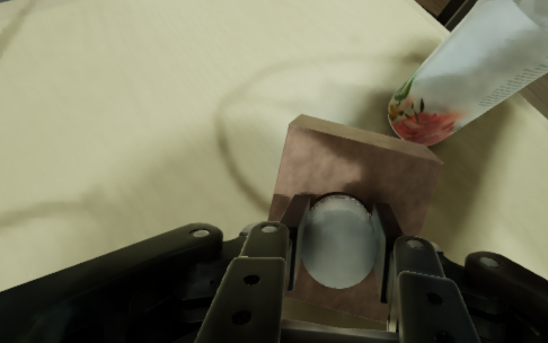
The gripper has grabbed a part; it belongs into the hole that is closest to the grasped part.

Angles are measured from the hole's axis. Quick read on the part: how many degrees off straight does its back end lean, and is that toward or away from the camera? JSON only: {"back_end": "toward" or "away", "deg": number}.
{"back_end": "toward", "deg": 17}
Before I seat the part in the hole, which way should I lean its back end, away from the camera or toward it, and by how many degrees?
Away from the camera, by 17 degrees.
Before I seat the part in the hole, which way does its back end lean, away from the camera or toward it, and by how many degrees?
Toward the camera, by 17 degrees.
